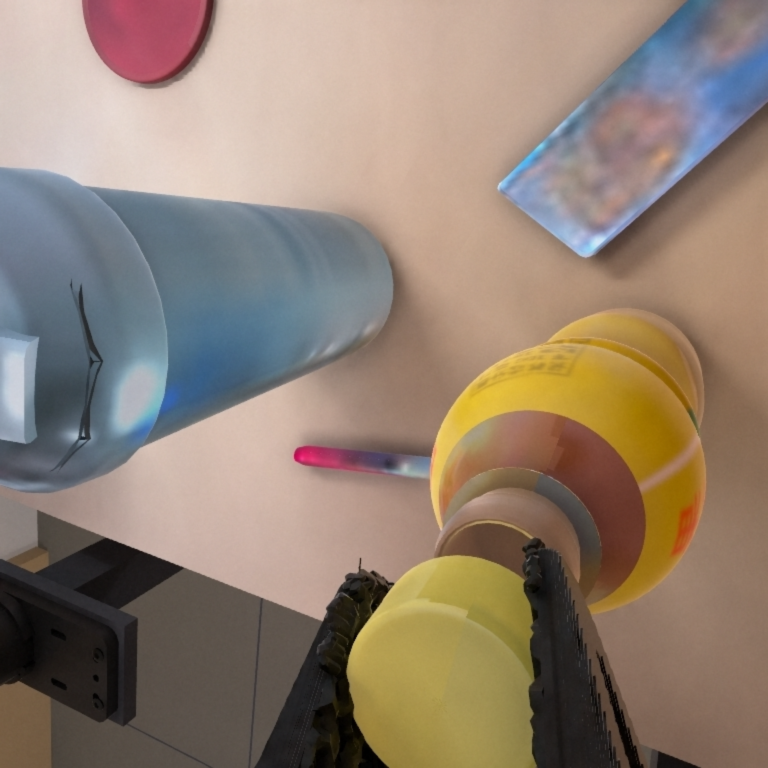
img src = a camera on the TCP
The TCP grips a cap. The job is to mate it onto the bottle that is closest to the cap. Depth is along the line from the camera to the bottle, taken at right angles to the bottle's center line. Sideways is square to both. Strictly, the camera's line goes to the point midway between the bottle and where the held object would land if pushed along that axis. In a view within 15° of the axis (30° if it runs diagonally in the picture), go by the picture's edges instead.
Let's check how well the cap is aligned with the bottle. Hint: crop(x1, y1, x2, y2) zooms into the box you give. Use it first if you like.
crop(300, 428, 640, 768)
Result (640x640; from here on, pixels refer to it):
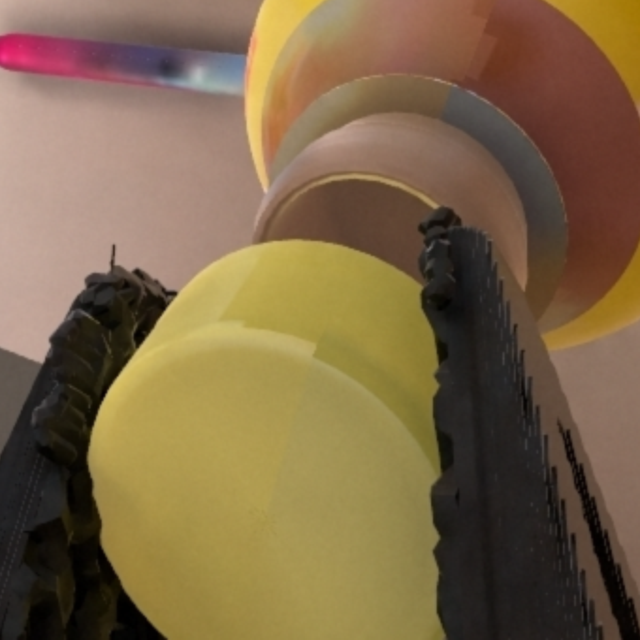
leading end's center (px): (319, 409)
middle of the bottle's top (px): (369, 285)
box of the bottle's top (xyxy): [249, 163, 498, 404]
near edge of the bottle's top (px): (429, 186)
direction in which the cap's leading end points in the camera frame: [0.36, -0.14, 0.92]
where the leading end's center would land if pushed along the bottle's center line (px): (378, 312)

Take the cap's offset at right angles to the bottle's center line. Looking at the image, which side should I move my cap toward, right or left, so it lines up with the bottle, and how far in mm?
Left, 2.0 mm

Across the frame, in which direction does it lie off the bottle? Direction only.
right

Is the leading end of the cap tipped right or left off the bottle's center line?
left

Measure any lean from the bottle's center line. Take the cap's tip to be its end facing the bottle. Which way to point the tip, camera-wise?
Toward the camera.

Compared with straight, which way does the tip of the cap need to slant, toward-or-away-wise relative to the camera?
Toward the camera

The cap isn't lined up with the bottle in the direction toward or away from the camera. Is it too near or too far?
Too far
